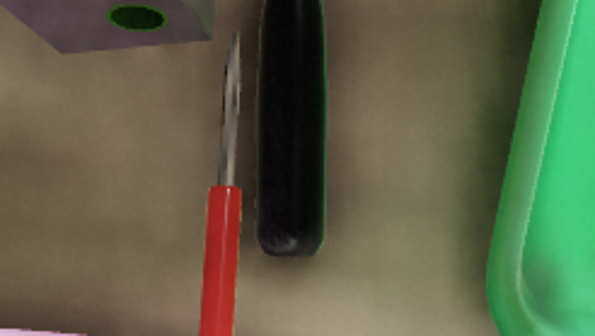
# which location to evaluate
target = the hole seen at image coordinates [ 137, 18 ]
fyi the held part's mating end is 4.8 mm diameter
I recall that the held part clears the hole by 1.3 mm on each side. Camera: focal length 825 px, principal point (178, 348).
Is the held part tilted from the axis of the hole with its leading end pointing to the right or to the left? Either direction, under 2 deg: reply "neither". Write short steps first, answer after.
Leading end at (235, 34)
30 mm back along its center line: (221, 246)
If it were straight, that would be at (223, 247)
The difference has a component of 1.9 px to the left
At about 7.24 px/mm, that's 1.9 / 7.24 = 0.3 mm
Its tail end leans asin(0.3 / 30) = 1° that way, so its leading end points to the right
=> neither
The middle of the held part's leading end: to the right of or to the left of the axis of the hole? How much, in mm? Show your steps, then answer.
Leading end at (235, 34), hole at (137, 18)
Gap along the axis ≈ 0.0 mm
Pushed straight in, it lands at (235, 33)
Its miss has a component of 98.8 px to the right
Scale that way ≈ 7.26 px/mm
Offset = 98.8 / 7.26 = 13.6 mm
=> right, 13.6 mm
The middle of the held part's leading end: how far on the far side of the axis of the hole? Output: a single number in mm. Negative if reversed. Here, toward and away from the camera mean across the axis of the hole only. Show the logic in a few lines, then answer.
Leading end at (235, 34), hole at (137, 18)
Gap along the axis ≈ 0.0 mm
Pushed straight in, it lands at (235, 33)
Its miss has a component of 9.2 px further from the camera
Scale that way ≈ 3.12 px/mm
Offset = 9.2 / 3.12 = 2.9 mm
=> 2.9
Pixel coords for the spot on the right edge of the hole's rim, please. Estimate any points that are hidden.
(164, 20)
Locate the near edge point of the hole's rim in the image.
(136, 6)
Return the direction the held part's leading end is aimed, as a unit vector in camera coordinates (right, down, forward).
[0.07, -1.00, 0.05]
